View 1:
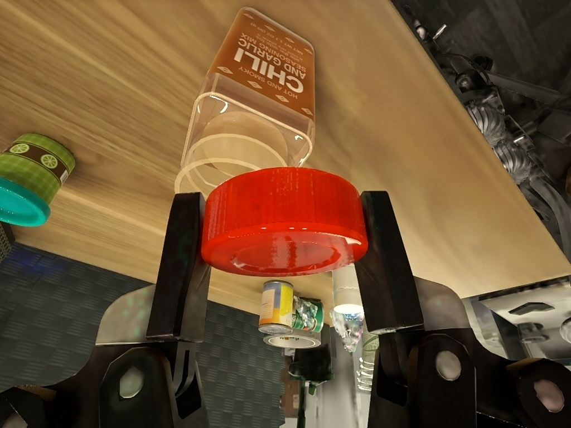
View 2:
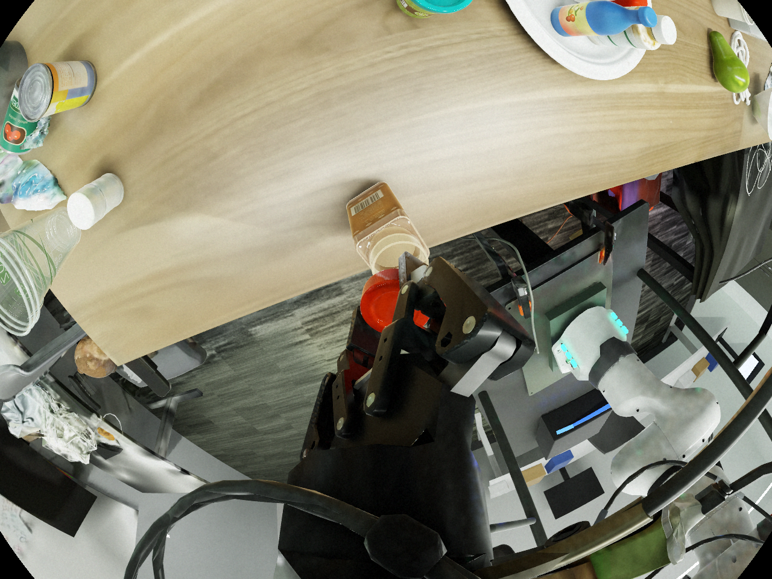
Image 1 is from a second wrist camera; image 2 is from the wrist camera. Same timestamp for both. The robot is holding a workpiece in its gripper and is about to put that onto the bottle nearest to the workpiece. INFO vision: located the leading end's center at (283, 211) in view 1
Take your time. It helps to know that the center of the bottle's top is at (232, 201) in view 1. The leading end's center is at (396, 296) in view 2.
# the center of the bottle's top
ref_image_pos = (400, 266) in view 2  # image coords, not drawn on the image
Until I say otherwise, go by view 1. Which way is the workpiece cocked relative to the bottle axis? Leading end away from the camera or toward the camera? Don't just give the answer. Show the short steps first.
If it were straight, the workpiece would be seen about 52° from end-on
It's seen about 64° from end-on
Its back end leans 64 - 52 = 12° away from the camera, so its leading end points toward the camera
=> Toward
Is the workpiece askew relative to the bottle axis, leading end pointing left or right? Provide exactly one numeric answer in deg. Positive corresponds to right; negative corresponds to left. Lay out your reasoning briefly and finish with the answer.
Leading end at (283, 211)
10 mm back along its center line: (285, 243)
If it were straight, that would be at (281, 240)
The difference has a component of 5.2 px right
At about 3.68 px/mm, that's 5.2 / 3.68 = 1.4 mm
Its back end leans asin(1.4 / 10) = 8° that way, so its leading end points left
=> -8
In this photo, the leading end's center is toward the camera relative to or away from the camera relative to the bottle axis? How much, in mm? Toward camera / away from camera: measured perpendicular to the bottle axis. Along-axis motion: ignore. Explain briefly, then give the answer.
View 1: leading end at (283, 211), bottle at (232, 201)
View 2: leading end at (396, 296), bottle at (400, 266)
Let g be the gap along the axis, d the offset away from view 1's camera, and s the offset to the right in view 1
s ≈ 15.7 mm
In view 1 it looks -0.8 mm out along the axis: 0.79 g + 0.61 d - 0.07 s = -0.8
In view 2 it looks 16.8 mm out along the axis: 0.57 g - 0.74 d + 0.37 s = 16.8
Solving: g = 7.4 mm, d = -9.1 mm
=> Toward, 9.1 mm
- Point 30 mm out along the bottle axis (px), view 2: (412, 294)
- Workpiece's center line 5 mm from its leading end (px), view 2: (396, 301)
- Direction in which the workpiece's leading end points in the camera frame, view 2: [0.06, -0.57, 0.82]
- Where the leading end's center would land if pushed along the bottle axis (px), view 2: (394, 289)
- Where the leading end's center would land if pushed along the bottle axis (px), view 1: (285, 191)
